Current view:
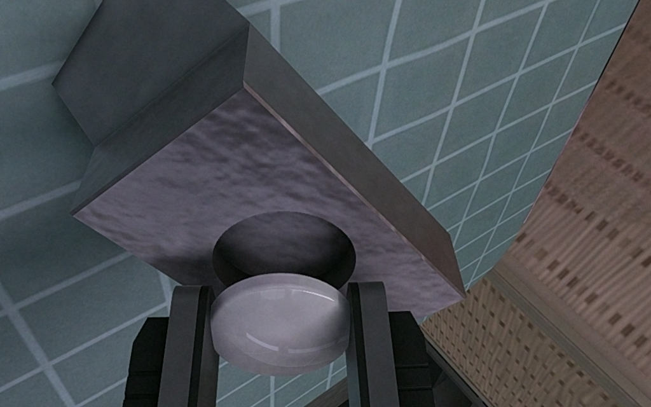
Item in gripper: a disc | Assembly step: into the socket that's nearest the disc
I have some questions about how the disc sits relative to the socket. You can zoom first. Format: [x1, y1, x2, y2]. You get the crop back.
[90, 107, 390, 407]
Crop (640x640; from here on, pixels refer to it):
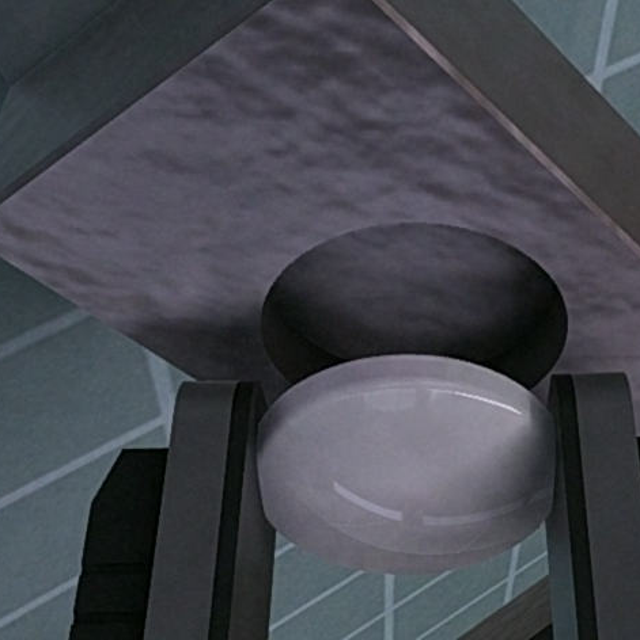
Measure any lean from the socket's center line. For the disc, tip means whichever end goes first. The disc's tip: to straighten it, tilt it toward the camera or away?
Toward, by 4°.
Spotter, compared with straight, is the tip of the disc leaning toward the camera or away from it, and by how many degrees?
Away from the camera, 4°
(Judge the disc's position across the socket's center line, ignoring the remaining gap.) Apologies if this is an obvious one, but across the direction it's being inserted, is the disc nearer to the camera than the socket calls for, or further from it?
further
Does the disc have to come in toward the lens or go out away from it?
in
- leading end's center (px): (409, 419)
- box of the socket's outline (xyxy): [260, 222, 567, 424]
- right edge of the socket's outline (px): (567, 333)
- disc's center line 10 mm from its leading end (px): (407, 503)
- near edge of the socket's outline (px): (417, 222)
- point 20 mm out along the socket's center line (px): (412, 506)
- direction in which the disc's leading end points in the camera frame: [-0.04, -0.64, 0.77]
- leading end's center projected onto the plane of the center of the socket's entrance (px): (410, 369)
